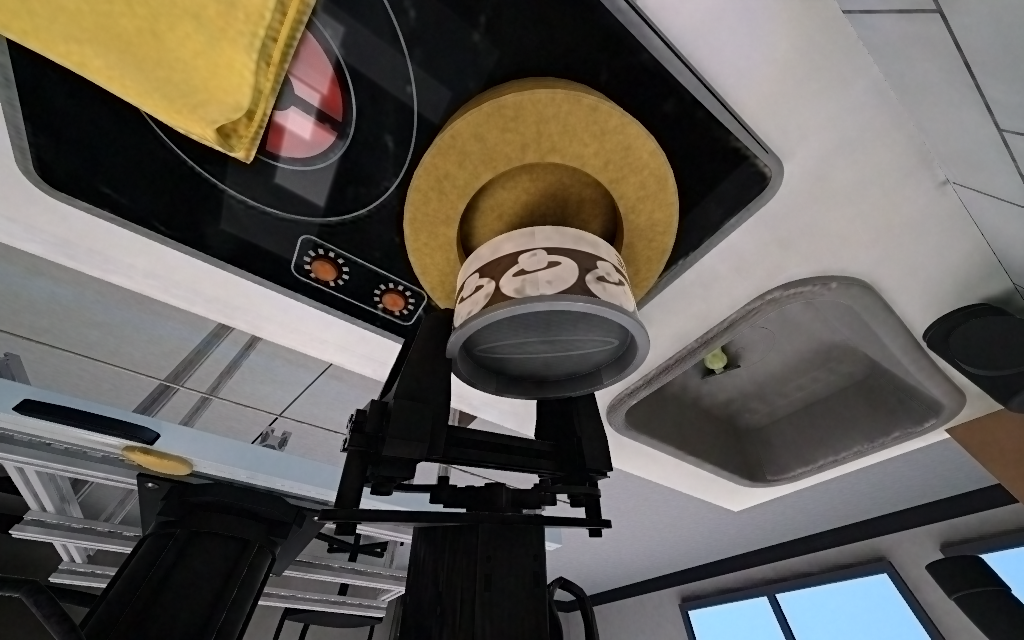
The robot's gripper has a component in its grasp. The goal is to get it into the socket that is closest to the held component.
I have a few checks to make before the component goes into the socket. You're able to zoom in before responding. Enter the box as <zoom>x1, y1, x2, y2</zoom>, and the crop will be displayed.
<zoom>350, 100, 730, 480</zoom>
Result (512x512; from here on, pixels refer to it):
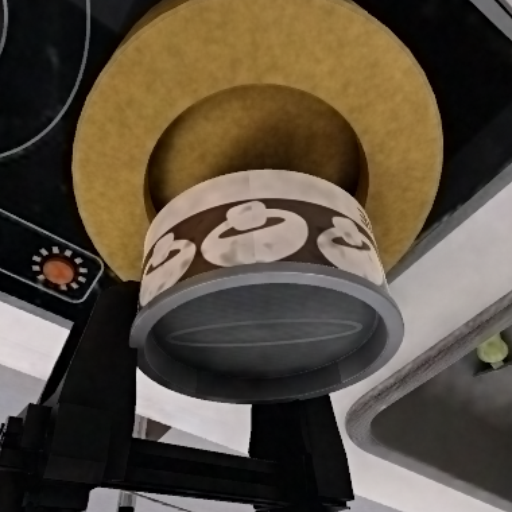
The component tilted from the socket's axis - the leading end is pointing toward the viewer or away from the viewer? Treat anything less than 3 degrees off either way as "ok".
Toward
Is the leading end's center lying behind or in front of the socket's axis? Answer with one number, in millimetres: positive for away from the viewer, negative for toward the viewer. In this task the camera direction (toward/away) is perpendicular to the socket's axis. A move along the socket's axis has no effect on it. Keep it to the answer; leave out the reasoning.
+10.2
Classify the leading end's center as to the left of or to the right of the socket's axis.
Left
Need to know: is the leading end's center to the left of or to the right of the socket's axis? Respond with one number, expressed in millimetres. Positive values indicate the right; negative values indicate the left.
-1.4
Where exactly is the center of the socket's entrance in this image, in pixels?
(255, 201)
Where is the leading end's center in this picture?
(256, 257)
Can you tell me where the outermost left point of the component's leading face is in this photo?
(148, 268)
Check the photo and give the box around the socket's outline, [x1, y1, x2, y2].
[144, 83, 368, 286]
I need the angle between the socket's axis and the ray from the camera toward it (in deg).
30 degrees
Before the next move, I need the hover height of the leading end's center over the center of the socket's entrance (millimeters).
13.8 mm
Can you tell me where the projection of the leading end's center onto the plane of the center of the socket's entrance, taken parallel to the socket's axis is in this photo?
(253, 230)
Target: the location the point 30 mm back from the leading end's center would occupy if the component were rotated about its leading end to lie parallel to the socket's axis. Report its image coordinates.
(264, 333)
